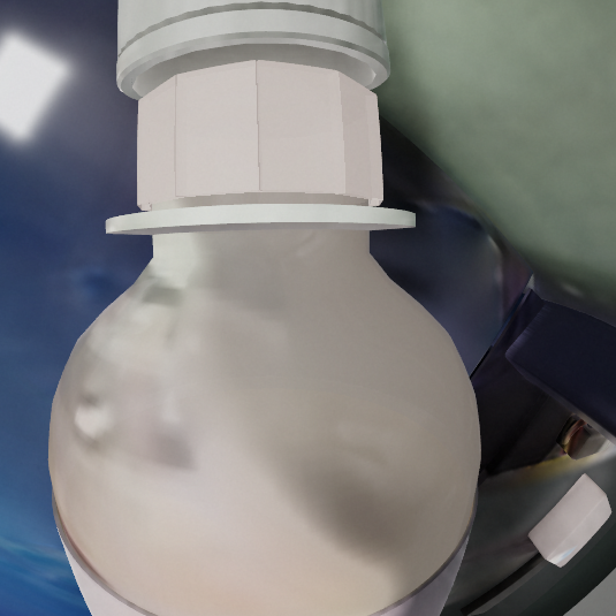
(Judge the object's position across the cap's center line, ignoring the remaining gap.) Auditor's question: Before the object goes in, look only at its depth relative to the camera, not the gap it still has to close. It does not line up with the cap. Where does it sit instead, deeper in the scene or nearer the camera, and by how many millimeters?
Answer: Nearer the camera, 2.0 mm
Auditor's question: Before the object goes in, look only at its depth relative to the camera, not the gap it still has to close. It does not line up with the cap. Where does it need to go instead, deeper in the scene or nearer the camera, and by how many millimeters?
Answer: Deeper in the scene, 2.0 mm
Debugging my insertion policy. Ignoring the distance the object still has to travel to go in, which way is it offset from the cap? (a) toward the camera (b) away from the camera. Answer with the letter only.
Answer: a
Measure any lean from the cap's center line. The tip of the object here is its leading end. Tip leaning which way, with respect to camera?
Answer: Away from the camera.
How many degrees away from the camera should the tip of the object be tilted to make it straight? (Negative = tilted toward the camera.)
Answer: -10°
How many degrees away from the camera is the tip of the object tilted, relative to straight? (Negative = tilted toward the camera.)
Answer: 10°
